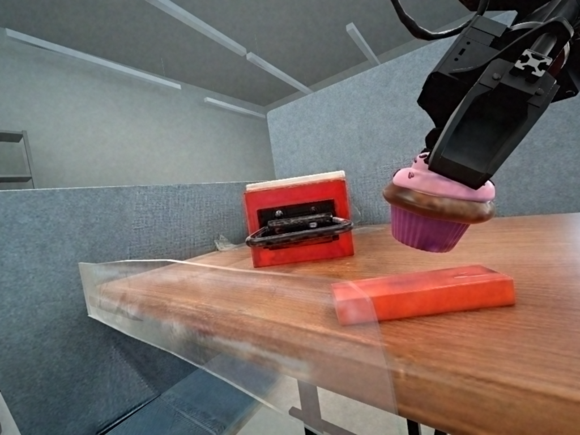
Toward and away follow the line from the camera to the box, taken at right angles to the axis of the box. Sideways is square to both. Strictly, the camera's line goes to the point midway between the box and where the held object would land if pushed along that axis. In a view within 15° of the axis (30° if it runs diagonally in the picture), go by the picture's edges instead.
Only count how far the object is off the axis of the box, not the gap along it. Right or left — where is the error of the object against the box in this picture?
Right
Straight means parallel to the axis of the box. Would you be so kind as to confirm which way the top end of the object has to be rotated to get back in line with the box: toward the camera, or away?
Away
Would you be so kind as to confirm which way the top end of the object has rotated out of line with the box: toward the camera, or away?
Toward
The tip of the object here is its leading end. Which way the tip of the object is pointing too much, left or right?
It points too much to the left.
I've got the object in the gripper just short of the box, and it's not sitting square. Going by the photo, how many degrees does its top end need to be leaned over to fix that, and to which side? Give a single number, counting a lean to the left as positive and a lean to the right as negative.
19°
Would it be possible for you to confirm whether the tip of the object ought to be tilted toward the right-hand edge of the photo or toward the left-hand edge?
It ought to be tilted toward the right-hand edge.
